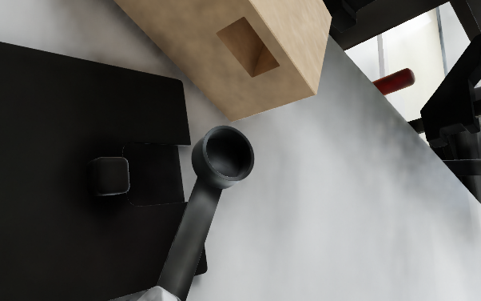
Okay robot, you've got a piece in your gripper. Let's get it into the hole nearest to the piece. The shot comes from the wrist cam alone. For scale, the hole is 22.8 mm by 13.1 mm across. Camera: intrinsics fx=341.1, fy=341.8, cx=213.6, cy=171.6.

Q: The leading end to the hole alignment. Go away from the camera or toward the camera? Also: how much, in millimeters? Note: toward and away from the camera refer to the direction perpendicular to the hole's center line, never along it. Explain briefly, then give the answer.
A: Leading end at [230, 134], hole at [248, 49]
Gap along the axis ≈ 32.2 mm
Pushed straight in, it lands at [253, 68]
Its miss has a component of 16.1 px away from the camera
Scale that way ≈ 2.14 px/mm
Offset = 16.1 / 2.14 = 7.5 mm
=> Toward, 7.5 mm
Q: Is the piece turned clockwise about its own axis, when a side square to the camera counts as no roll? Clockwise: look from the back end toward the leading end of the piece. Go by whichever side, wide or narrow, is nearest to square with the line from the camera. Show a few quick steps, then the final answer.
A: Across its leading end, its midline runs from [218, 127] to [243, 141]
Square to the camera, that would run from [216, 129] to [244, 139]
So it's rolled about 19° clockwise
=> Yes
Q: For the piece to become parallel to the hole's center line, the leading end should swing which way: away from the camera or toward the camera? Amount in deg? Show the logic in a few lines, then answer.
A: If it were straight, the piece would be seen about 54° from end-on
It's seen about 55° from end-on
Its back end leans 55 - 54 = 1° away from the camera, so its leading end points toward the camera
=> Away, 1°
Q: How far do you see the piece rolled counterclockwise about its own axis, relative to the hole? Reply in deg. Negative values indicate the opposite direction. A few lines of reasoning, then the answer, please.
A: Across its leading end, its midline runs from [218, 127] to [243, 141]
Matched to the hole, that would run from [221, 125] to [239, 143]
So it's rolled about 21° counterclockwise
=> 21
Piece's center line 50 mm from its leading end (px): [181, 282]
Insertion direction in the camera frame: [0.29, -0.83, 0.48]
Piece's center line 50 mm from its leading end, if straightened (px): [180, 282]
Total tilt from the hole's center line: 1°
